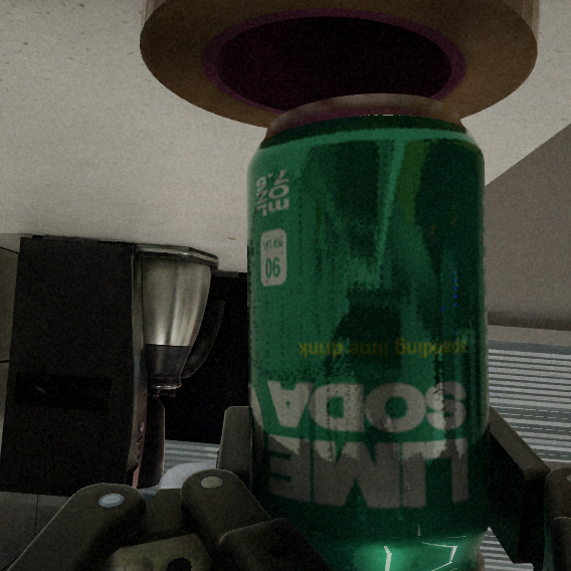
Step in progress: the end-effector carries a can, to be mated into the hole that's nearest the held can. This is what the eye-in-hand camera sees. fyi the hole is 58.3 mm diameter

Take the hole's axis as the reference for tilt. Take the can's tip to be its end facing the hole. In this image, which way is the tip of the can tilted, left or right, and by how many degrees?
Left, 5 degrees

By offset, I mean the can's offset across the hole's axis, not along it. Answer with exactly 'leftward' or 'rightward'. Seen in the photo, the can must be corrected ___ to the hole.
leftward

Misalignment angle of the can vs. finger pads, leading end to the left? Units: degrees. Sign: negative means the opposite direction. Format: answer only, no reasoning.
0
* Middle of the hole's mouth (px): (330, 75)
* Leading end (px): (360, 128)
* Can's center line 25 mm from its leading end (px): (362, 228)
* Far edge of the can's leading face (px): (356, 155)
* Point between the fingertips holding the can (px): (354, 431)
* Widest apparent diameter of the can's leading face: 195 px
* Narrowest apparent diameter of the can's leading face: 63 px
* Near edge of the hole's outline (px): (330, 16)
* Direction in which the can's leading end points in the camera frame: [-0.01, -1.00, 0.02]

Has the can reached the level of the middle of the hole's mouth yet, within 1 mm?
No
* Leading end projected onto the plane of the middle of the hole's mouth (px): (364, 75)
